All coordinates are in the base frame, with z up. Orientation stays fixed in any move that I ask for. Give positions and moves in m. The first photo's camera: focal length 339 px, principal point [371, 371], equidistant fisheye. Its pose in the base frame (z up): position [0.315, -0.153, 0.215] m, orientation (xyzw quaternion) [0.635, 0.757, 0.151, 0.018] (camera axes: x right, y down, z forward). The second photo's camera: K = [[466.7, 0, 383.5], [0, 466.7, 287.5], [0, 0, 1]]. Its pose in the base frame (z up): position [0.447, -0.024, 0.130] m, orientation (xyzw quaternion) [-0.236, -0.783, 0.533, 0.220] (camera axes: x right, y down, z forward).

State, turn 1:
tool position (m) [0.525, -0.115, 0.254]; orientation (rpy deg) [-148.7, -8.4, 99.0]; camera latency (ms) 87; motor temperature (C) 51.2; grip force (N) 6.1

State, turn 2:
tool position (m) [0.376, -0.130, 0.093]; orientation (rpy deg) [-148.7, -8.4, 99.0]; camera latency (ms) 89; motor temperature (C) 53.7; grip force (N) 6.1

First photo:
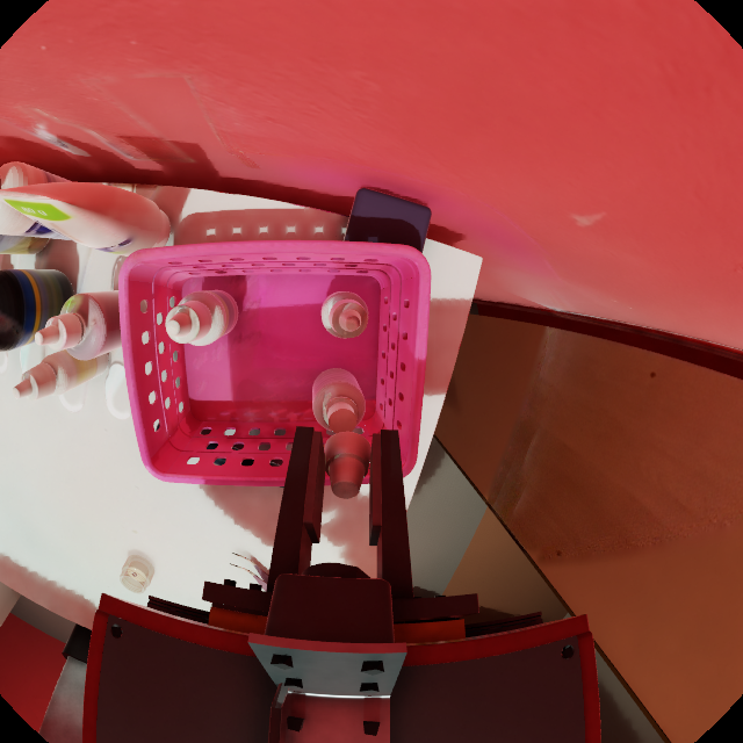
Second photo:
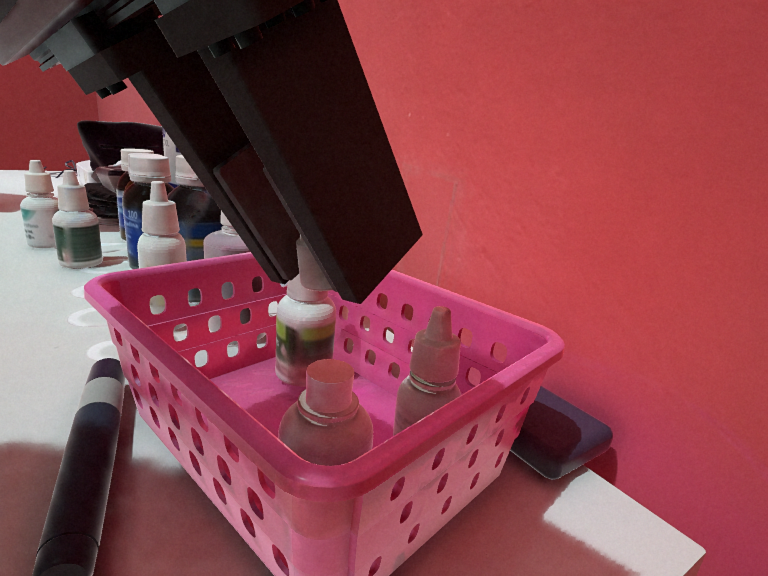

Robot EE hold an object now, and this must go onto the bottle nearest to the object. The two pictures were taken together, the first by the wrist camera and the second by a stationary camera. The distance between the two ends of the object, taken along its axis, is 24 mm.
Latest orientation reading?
[-148.7, -8.4, 99.0]
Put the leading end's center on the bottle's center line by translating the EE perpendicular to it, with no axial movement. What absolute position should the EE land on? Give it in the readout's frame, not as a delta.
[0.376, -0.130, 0.093]
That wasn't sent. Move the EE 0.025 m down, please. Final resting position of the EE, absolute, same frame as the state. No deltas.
[0.376, -0.130, 0.068]
